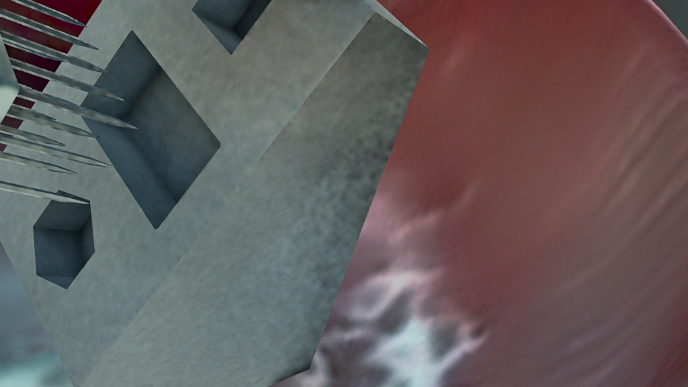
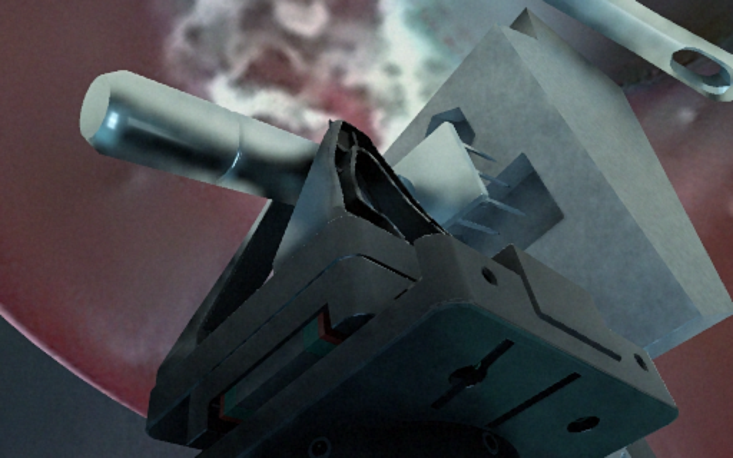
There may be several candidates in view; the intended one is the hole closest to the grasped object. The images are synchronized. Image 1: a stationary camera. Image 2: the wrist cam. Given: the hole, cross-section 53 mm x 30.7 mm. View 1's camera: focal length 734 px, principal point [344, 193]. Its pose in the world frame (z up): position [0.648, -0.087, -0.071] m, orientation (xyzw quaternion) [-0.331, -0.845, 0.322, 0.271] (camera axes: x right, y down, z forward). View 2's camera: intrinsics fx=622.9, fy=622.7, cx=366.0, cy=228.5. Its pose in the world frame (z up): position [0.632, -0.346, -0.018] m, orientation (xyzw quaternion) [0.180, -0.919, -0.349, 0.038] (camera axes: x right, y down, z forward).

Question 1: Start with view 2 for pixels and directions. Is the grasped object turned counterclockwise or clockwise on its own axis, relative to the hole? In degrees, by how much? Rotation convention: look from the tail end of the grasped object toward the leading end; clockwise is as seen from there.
1° clockwise
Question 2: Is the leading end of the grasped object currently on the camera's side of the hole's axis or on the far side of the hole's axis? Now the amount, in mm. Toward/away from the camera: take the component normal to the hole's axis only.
0.2 mm to the far side
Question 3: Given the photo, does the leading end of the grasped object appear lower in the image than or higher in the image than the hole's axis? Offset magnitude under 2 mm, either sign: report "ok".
ok
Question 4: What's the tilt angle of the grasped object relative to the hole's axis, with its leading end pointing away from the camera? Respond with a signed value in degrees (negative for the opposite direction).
+5
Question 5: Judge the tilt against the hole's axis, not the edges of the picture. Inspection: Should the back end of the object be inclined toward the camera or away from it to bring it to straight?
The back end should be inclined 5° away from the camera.
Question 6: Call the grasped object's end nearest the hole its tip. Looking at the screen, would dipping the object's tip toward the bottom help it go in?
No
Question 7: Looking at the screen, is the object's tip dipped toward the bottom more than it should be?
Yes
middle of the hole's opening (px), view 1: [143, 125]
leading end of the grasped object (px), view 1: [87, 110]
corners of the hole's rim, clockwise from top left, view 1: [131, 29], [221, 144], [155, 231], [76, 110]
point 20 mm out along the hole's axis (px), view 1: [83, 109]
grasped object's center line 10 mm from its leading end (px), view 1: [50, 99]
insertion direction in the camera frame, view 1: [0.54, 0.14, 0.83]
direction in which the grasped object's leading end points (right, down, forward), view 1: [0.65, 0.20, 0.73]
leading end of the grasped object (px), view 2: [461, 224]
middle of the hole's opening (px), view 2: [494, 226]
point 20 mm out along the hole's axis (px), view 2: [460, 224]
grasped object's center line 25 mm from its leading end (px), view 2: [419, 211]
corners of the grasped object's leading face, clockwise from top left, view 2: [406, 232], [497, 160], [527, 215], [428, 286]
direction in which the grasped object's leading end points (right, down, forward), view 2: [0.68, 0.18, 0.71]
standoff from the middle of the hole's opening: 19.0 mm
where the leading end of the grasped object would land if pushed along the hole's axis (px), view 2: [494, 227]
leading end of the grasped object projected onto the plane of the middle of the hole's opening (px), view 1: [143, 126]
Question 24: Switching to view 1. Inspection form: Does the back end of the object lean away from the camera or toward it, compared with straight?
The back end leans 9° away from the camera.
